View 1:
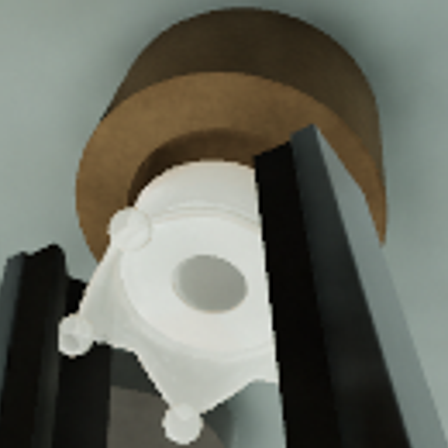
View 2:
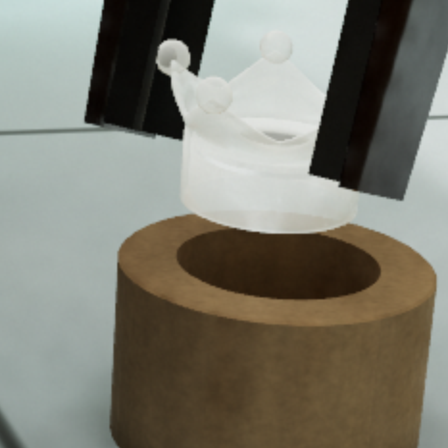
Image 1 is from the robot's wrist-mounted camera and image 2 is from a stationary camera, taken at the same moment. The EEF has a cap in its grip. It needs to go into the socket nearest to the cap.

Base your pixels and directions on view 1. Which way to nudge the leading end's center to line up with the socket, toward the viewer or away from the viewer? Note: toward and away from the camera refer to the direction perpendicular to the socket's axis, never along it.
away
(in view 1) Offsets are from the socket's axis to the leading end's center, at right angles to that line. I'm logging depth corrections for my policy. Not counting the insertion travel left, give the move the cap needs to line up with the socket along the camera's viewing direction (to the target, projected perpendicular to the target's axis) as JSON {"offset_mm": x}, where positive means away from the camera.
{"offset_mm": 3.4}
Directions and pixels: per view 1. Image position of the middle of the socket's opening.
(225, 217)
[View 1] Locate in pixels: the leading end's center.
(219, 240)
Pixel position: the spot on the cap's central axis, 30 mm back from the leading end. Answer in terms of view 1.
(196, 337)
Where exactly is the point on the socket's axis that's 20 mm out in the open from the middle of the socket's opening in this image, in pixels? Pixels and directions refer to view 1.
(213, 271)
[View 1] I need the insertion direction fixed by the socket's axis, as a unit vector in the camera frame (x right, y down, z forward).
[0.20, -0.48, 0.85]
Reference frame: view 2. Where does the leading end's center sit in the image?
(269, 203)
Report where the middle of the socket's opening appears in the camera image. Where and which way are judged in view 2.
(279, 261)
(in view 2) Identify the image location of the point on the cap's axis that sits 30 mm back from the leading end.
(280, 68)
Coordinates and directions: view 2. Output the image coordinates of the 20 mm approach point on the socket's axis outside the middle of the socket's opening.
(286, 175)
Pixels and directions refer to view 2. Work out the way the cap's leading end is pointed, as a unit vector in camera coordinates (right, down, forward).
[-0.12, 0.91, 0.39]
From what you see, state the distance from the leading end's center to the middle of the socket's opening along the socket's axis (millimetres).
13.7 mm
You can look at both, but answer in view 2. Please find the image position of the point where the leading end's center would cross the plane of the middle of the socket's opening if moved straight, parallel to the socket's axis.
(264, 262)
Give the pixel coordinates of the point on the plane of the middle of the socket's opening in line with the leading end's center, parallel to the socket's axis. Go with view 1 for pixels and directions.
(227, 205)
